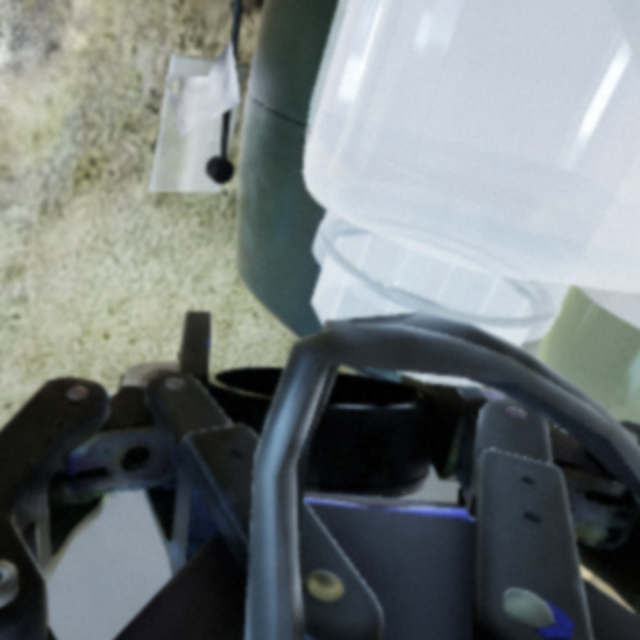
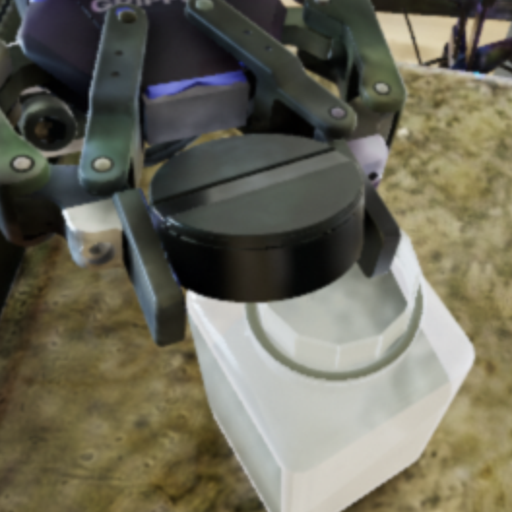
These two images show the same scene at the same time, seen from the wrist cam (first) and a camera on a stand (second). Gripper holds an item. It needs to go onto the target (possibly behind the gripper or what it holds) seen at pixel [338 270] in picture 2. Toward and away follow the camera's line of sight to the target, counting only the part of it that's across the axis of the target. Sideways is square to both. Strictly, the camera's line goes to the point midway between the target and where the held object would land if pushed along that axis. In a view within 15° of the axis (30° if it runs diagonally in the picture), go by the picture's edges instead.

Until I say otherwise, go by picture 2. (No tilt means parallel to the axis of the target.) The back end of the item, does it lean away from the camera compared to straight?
Yes

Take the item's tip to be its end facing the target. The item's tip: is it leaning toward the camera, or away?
toward

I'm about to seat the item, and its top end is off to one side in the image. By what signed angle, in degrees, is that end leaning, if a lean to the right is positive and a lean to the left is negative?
-4°

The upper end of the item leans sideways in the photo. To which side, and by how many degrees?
Left, 4°

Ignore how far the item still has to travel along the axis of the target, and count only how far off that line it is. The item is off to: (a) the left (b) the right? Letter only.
a

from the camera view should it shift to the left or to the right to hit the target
to the right

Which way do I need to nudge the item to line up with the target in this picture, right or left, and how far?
Right, 21.9 mm
